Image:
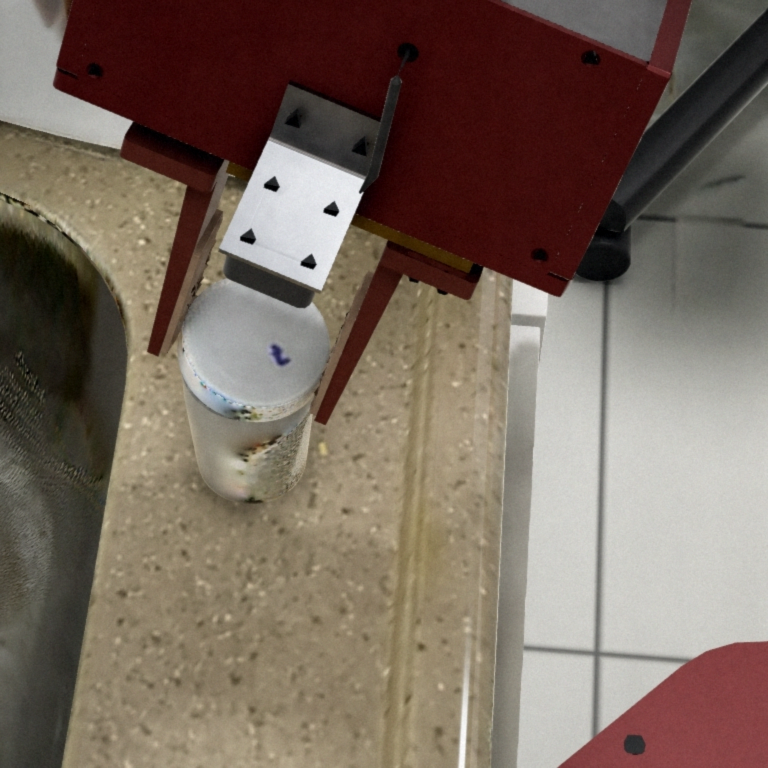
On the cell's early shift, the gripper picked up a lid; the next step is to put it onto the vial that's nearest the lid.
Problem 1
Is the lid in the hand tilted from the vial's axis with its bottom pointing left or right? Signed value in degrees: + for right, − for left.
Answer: -9
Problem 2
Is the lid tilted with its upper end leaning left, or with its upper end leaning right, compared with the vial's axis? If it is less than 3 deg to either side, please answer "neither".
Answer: right
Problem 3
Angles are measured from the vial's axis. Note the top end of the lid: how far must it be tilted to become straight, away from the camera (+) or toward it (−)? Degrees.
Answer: 8°
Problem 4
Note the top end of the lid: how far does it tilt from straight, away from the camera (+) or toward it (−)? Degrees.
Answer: -8°
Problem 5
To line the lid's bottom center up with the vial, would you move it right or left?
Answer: left
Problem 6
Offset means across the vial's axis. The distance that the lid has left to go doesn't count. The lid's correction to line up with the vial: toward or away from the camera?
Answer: Away
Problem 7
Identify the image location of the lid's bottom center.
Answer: (251, 355)
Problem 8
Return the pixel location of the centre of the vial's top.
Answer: (248, 363)
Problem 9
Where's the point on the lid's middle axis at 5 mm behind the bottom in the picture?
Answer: (254, 347)
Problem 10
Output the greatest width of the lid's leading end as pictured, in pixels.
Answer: 150 px
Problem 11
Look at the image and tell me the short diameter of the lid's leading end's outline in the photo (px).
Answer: 131 px
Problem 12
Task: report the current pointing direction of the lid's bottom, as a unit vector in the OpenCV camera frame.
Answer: [-0.20, 0.43, 0.88]
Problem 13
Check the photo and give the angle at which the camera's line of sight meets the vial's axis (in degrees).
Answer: 35 deg
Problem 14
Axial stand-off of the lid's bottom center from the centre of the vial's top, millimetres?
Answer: 5.4 mm
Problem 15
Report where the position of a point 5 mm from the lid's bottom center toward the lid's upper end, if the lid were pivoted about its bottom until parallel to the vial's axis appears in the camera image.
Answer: (251, 345)
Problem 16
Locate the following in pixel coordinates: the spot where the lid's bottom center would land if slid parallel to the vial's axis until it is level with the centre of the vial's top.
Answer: (251, 365)
